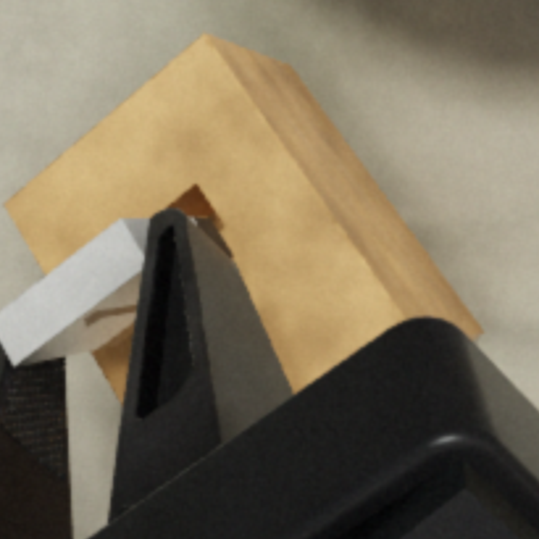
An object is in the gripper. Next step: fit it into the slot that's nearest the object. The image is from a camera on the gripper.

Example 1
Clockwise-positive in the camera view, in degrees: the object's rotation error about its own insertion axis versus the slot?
2°
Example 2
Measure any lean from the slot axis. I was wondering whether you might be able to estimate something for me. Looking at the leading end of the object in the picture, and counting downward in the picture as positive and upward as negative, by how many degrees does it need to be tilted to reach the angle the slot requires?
+2°
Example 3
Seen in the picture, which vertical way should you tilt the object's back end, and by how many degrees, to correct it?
Up, 2°
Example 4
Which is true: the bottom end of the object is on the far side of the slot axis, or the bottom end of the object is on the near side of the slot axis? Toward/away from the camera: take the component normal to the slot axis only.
Near side
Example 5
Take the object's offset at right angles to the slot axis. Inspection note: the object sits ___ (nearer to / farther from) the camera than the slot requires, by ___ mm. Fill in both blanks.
Nearer to, 8 mm
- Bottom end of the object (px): (166, 281)
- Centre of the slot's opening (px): (152, 252)
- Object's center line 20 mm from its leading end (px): (112, 287)
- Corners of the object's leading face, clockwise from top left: (96, 304), (213, 216), (238, 256), (119, 344)
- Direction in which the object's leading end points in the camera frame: [0.37, 0.16, 0.91]
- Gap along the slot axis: 12 mm
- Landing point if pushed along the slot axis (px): (195, 280)
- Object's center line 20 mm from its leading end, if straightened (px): (110, 282)
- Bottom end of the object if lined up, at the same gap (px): (122, 251)
